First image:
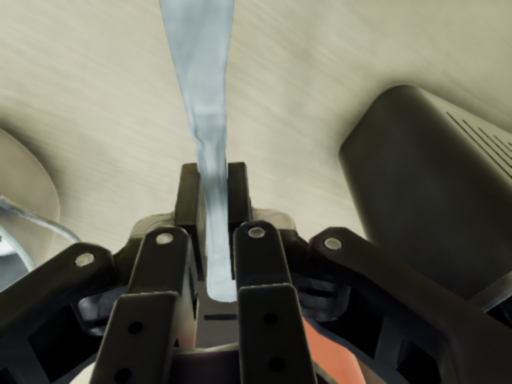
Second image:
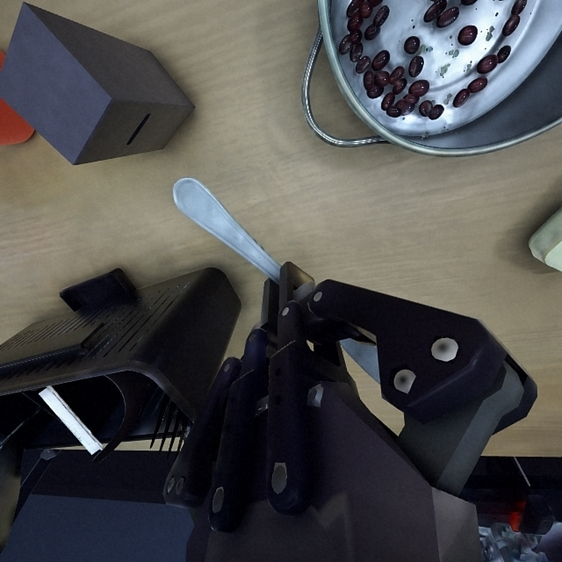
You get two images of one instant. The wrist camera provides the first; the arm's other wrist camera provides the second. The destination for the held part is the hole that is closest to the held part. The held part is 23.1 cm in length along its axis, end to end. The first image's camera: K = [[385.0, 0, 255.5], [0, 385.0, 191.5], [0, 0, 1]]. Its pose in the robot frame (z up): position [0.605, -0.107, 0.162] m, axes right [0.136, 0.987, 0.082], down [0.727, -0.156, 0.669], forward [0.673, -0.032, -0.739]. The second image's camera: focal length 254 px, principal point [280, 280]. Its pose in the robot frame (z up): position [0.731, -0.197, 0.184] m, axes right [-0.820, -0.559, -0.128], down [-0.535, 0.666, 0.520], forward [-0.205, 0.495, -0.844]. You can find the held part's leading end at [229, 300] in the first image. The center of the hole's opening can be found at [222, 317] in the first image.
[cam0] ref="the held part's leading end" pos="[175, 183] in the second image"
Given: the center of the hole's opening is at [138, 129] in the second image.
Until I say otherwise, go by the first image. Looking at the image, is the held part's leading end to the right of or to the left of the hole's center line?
Right
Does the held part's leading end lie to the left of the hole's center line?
No
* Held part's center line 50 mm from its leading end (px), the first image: [222, 241]
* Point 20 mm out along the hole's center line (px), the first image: [225, 297]
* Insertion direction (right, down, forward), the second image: [-0.63, -0.70, -0.33]
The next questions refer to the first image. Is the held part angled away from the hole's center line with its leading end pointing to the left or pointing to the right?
Right
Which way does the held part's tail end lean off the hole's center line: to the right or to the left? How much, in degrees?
Left, 8 degrees
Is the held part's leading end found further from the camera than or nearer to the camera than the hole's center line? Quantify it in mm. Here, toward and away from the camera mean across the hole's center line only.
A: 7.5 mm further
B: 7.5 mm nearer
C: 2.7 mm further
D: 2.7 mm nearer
B
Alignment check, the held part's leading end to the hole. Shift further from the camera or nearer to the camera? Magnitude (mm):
Further, 7.5 mm
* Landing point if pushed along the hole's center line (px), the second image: [127, 131]
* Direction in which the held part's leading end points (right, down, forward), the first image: [0.01, 0.69, 0.73]
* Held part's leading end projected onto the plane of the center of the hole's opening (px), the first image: [224, 329]
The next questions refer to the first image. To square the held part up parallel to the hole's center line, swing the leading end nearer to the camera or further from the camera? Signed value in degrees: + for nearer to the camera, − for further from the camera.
+6
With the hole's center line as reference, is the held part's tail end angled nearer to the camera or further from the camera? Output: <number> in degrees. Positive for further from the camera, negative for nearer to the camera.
-6
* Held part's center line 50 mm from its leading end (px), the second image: [248, 248]
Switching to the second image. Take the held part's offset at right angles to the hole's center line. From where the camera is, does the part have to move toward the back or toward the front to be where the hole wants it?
back
